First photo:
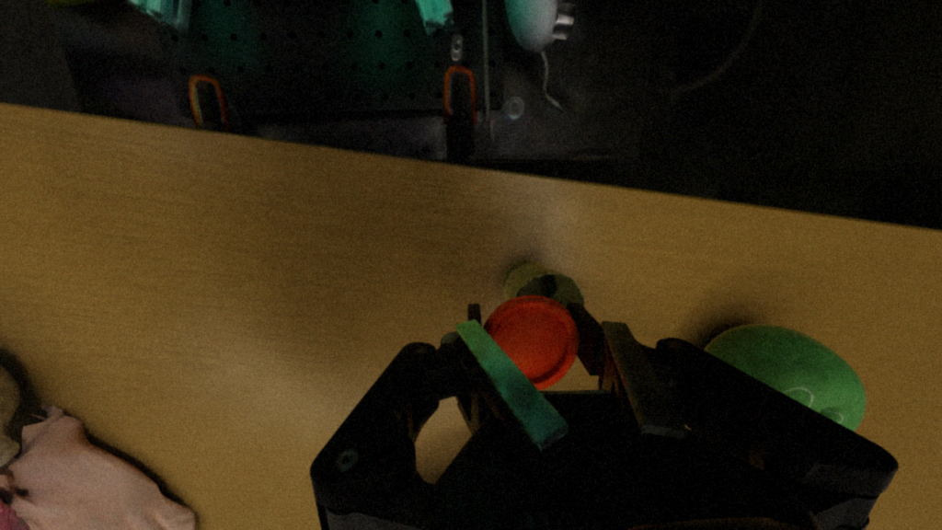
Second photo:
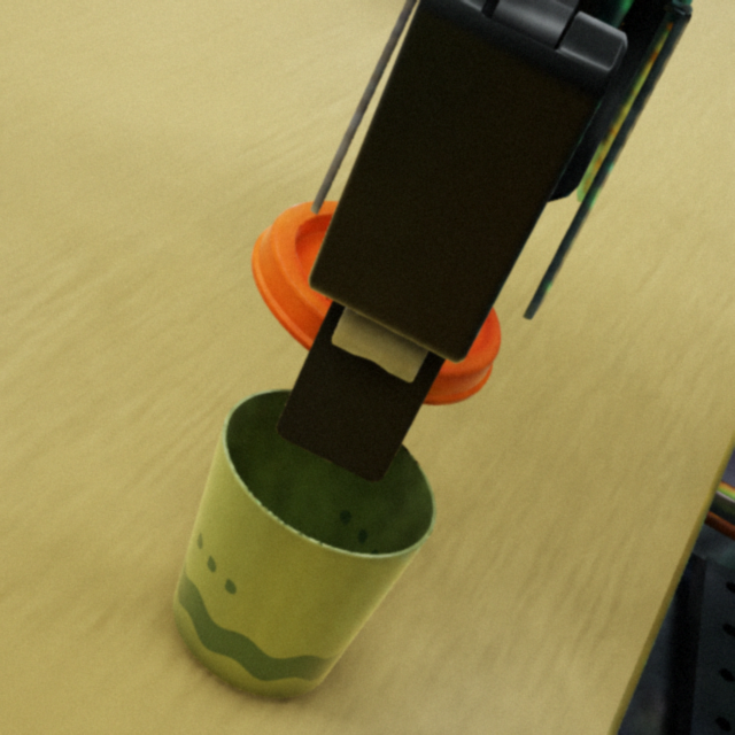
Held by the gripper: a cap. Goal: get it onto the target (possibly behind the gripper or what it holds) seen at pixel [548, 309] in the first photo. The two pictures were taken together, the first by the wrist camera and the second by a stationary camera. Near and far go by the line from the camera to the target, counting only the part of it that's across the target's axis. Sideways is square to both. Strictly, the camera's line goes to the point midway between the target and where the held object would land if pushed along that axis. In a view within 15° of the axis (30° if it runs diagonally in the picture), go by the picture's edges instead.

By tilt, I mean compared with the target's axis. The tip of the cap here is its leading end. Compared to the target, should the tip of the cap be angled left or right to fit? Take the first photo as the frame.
Right.
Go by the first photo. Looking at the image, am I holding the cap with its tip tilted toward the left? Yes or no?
Yes
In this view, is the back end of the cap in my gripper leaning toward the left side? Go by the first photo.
No
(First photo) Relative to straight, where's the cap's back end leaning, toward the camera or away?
It's leaning toward the camera.
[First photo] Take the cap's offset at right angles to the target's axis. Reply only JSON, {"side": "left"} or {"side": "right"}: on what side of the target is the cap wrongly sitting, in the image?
{"side": "left"}
